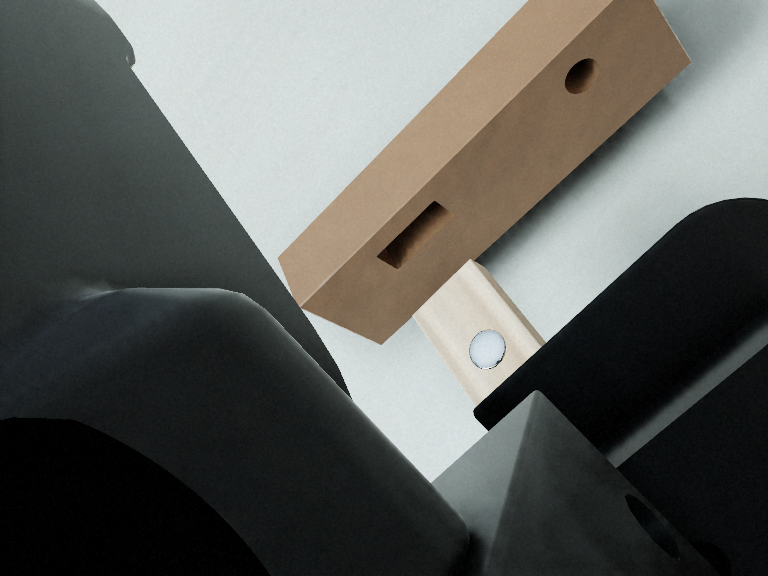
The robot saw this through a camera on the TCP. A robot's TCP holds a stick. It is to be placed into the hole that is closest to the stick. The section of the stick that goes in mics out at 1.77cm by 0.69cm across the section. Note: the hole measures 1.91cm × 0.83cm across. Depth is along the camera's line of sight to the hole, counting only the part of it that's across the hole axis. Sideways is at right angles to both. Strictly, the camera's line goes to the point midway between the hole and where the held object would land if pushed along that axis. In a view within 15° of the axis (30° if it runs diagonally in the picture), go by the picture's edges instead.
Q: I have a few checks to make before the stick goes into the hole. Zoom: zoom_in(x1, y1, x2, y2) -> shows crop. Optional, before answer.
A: zoom_in(300, 120, 560, 380)
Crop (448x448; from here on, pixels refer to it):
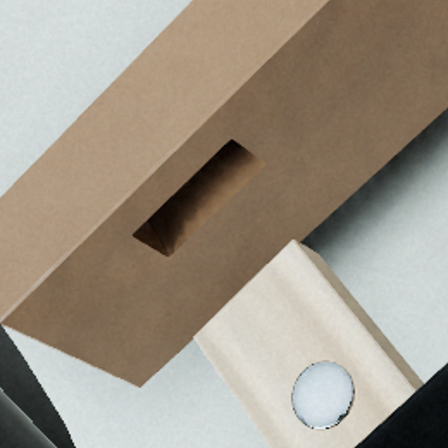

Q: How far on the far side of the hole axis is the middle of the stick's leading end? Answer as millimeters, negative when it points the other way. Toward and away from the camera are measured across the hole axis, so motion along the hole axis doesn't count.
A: -2.0

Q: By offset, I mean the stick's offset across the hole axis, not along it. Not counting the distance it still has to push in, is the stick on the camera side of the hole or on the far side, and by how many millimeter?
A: On the camera side, 2.0 mm.

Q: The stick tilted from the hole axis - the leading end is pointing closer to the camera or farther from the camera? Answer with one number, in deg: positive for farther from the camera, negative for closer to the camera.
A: -7

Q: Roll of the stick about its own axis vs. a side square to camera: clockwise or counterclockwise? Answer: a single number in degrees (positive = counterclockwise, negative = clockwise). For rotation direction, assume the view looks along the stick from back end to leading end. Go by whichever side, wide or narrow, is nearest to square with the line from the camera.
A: 14

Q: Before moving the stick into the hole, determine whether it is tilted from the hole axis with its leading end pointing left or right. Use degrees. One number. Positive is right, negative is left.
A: -5

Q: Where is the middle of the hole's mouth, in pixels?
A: (198, 199)

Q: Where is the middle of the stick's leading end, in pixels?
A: (255, 294)

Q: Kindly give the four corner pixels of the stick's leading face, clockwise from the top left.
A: (191, 336), (293, 237), (319, 253), (220, 349)

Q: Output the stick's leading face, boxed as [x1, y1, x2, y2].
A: [191, 237, 319, 349]

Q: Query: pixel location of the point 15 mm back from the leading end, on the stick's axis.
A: (321, 382)

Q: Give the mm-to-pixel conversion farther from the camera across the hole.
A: 5.0

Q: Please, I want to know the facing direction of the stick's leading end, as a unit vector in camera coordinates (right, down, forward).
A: [-0.47, -0.68, 0.56]

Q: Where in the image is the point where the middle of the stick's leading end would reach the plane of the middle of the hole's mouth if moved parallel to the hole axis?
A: (192, 191)
